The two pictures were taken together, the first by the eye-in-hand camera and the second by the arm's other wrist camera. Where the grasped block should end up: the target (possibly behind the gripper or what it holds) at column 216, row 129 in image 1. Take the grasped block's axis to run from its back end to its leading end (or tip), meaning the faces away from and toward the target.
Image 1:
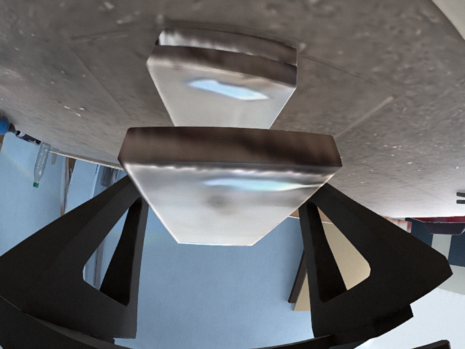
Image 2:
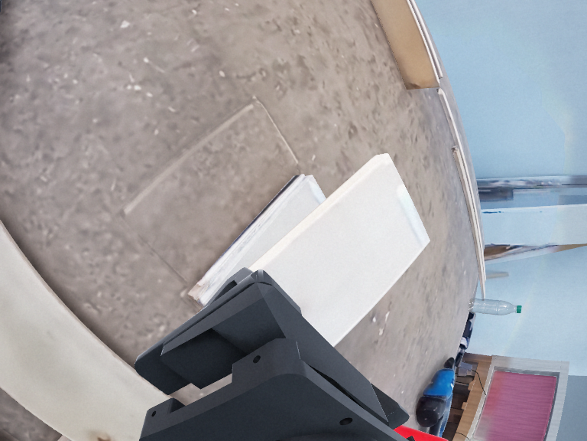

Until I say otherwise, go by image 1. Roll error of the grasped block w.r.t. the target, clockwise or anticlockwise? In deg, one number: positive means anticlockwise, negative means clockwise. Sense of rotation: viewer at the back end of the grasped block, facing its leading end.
-1

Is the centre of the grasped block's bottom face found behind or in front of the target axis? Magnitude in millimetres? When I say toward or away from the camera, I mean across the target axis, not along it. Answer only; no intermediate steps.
17.5 mm in front

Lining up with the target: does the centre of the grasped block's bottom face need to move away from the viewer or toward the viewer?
away

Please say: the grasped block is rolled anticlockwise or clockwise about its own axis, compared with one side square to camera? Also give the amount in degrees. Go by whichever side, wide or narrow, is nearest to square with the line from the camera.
3 deg clockwise

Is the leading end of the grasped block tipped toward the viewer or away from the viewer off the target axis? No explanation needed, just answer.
away

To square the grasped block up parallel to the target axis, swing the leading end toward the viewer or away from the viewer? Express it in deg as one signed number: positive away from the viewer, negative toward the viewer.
-21

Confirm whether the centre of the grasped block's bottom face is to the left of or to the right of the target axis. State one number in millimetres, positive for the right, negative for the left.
14.6

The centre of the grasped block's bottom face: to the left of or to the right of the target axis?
right

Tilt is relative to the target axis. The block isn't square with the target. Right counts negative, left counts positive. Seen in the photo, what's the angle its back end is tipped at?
-9°
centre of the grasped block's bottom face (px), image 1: (219, 205)
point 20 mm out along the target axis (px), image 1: (210, 152)
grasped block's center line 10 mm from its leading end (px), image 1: (219, 219)
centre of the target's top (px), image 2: (289, 262)
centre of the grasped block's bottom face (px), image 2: (326, 272)
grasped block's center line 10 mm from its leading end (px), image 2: (334, 276)
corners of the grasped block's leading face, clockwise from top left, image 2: (195, 313), (374, 154), (419, 236), (274, 383)
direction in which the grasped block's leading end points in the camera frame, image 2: [-0.37, -0.08, 0.92]
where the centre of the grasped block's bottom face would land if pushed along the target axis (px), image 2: (269, 264)
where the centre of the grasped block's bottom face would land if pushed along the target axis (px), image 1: (236, 124)

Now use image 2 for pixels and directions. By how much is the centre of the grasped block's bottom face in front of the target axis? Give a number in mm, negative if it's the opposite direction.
22.4

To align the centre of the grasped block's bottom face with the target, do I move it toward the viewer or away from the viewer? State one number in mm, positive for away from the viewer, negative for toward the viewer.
22.4

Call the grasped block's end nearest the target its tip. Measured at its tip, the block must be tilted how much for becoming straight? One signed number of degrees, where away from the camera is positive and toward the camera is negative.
-21°

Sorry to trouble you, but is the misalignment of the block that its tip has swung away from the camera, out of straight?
Yes
